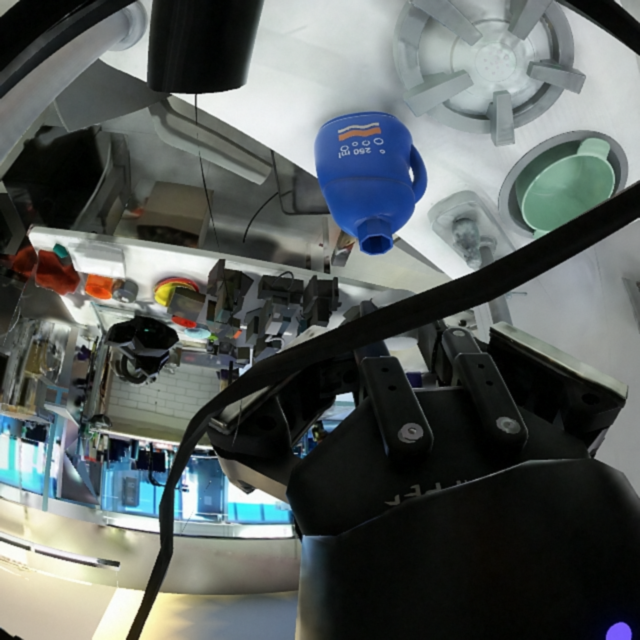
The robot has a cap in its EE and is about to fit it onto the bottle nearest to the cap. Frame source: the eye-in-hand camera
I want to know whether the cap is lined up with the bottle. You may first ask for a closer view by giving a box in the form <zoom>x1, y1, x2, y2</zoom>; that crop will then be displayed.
<zoom>310, 210, 500, 400</zoom>
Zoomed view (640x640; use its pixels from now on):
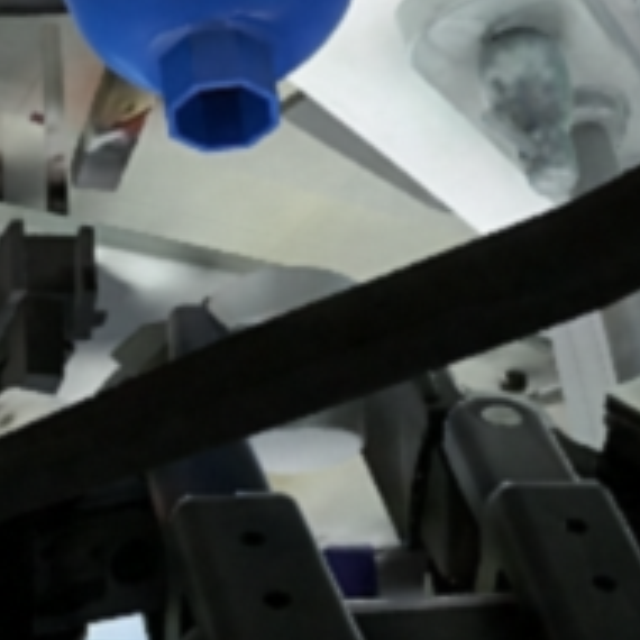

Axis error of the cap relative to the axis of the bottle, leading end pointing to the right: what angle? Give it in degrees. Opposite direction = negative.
2

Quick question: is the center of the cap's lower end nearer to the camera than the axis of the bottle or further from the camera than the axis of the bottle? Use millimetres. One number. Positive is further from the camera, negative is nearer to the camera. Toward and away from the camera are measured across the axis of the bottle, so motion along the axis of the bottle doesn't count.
3.2

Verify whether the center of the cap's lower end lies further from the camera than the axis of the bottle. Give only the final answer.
Yes
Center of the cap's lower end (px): [287, 305]
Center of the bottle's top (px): [223, 117]
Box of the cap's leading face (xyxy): [205, 263, 369, 342]
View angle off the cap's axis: 62°
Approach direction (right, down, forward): [-0.02, -0.90, 0.43]
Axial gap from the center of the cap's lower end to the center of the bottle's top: 34.3 mm
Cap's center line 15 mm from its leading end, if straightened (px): [299, 397]
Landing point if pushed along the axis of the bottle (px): [261, 124]
